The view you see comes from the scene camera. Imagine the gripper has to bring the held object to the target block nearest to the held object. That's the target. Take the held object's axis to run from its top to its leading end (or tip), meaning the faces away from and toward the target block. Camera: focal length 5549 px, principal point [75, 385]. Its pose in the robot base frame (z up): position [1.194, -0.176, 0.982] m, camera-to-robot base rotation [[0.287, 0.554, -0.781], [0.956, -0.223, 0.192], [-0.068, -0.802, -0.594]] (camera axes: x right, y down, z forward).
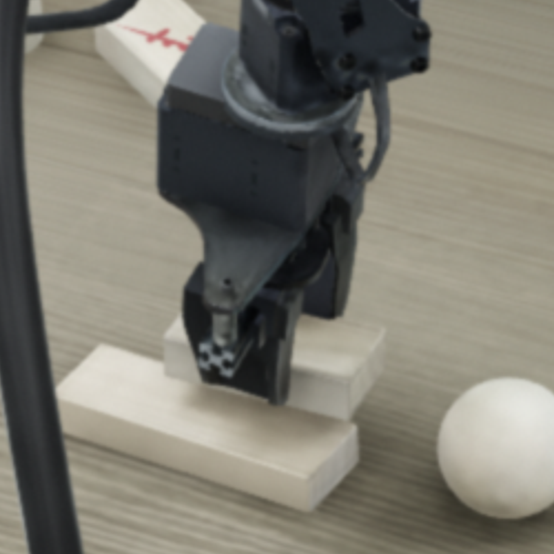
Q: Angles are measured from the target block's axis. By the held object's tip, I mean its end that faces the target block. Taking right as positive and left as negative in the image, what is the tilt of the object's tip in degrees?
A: -2.4°
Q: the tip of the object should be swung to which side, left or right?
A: right
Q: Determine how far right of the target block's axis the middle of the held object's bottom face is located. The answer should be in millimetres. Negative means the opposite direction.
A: 22
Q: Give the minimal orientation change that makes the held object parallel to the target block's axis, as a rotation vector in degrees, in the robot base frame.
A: [2, -1, 0]
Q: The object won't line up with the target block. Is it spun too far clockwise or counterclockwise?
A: It's spun 8.4° too far counterclockwise.
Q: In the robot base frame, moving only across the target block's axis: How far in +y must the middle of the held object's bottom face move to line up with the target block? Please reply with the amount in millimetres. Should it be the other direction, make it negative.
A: -23
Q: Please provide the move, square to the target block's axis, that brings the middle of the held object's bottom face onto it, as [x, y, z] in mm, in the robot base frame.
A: [-1.7, -22.7, 0.0]
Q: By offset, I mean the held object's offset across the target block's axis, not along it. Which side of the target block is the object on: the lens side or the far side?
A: the far side
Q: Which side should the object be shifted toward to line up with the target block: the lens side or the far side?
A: the lens side
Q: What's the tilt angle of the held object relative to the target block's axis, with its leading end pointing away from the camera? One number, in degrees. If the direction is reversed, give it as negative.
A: 0.4
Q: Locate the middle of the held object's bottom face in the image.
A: [274, 371]
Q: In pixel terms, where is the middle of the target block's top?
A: [202, 409]
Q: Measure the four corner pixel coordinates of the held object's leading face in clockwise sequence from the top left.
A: [201, 322], [385, 366], [349, 421], [163, 376]
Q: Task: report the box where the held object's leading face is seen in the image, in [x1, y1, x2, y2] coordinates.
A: [163, 322, 385, 421]
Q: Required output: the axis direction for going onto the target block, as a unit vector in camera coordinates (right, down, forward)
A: [0.07, 0.80, 0.59]
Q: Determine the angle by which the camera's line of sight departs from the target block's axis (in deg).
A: 53.2 degrees
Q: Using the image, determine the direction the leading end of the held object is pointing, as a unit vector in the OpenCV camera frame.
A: [0.03, 0.80, 0.60]
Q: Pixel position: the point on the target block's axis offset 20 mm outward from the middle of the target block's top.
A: [198, 355]
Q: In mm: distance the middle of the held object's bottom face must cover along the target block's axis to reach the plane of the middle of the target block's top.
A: 9 mm
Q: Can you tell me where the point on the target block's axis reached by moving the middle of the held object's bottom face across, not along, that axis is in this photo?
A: [200, 385]
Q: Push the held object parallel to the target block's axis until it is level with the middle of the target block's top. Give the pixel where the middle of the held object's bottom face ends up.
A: [276, 395]
